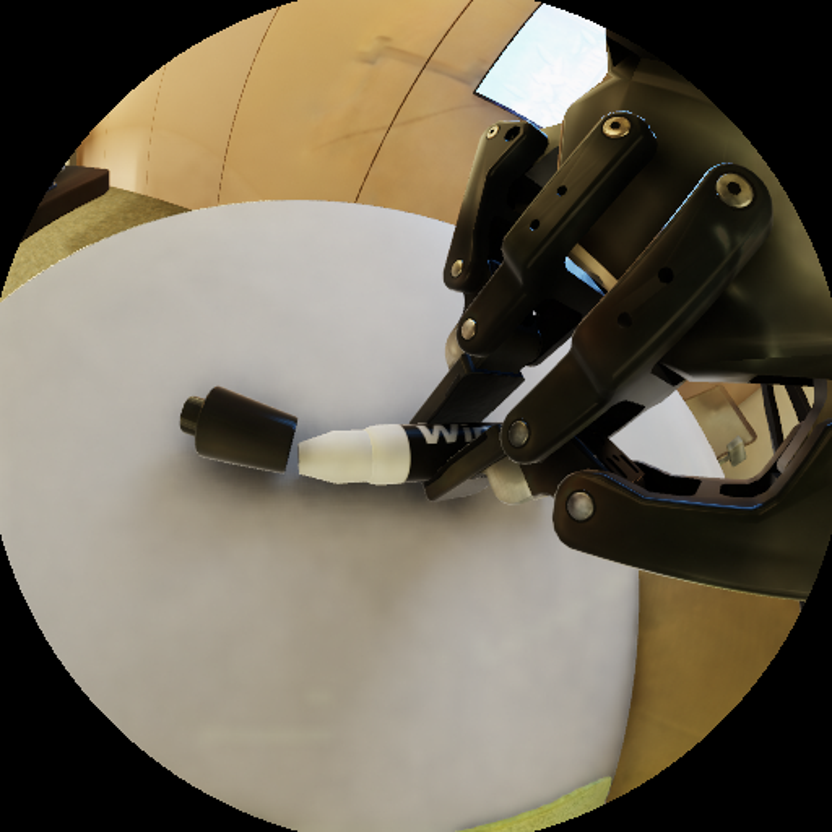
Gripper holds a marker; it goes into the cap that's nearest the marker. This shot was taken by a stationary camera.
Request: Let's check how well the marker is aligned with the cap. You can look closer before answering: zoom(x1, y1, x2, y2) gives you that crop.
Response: zoom(220, 340, 450, 570)
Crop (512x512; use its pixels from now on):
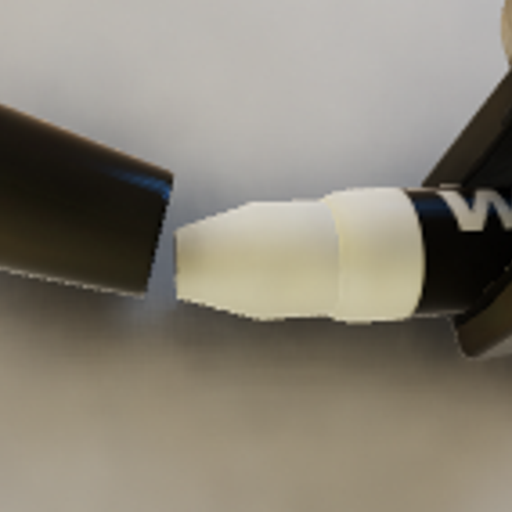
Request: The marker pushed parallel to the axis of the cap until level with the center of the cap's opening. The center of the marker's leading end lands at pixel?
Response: [151, 257]
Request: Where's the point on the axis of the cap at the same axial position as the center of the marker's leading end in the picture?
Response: [181, 241]
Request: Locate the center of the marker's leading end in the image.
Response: [175, 263]
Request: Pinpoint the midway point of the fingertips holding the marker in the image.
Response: [492, 268]
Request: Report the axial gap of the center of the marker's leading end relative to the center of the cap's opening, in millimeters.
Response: 3.1
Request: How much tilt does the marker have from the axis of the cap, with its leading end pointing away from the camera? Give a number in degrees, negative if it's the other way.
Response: -3
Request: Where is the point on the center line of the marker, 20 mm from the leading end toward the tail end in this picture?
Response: [334, 257]
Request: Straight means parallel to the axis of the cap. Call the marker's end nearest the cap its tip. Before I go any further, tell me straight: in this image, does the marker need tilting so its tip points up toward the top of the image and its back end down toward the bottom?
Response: Yes
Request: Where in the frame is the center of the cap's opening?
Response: [156, 234]
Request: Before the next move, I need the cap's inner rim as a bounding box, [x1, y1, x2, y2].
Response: [142, 174, 172, 294]
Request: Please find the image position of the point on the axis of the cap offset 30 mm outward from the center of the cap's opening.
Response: [390, 293]
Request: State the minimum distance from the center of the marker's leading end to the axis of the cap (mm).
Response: 3.0
